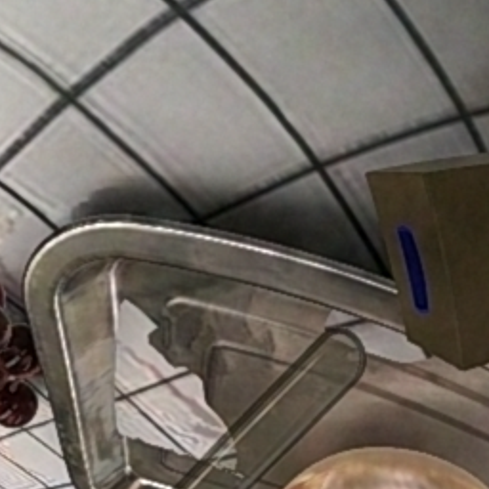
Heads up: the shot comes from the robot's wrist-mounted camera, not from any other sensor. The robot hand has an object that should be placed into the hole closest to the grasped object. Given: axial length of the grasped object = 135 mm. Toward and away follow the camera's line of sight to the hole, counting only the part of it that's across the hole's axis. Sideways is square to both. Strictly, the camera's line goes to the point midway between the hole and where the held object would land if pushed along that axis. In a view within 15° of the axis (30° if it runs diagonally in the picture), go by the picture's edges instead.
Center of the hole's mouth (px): [415, 271]
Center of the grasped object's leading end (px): [360, 338]
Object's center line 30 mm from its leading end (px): [231, 469]
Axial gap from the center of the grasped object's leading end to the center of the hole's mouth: 0.0131 m
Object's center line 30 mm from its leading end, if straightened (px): [184, 400]
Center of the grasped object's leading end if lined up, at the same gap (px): [346, 290]
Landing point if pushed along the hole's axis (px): [427, 318]
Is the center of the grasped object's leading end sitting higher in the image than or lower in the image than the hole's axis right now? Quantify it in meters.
Lower, 0.0077 m
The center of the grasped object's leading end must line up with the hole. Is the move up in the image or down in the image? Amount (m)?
Up, 0.0077 m
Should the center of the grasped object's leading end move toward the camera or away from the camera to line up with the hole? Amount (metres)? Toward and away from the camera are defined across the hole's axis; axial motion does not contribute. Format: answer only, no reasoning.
Toward, 0.0019 m
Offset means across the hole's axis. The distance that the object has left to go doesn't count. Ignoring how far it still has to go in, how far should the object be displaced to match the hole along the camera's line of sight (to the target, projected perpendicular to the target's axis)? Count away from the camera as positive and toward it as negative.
-1.9 mm
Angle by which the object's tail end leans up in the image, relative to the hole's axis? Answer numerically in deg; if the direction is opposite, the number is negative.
-24.5
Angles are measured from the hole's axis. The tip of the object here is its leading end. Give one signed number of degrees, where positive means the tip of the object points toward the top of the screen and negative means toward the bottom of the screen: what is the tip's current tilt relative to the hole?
24.5
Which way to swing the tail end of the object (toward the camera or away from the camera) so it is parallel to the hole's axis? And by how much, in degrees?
Toward, 0.7°
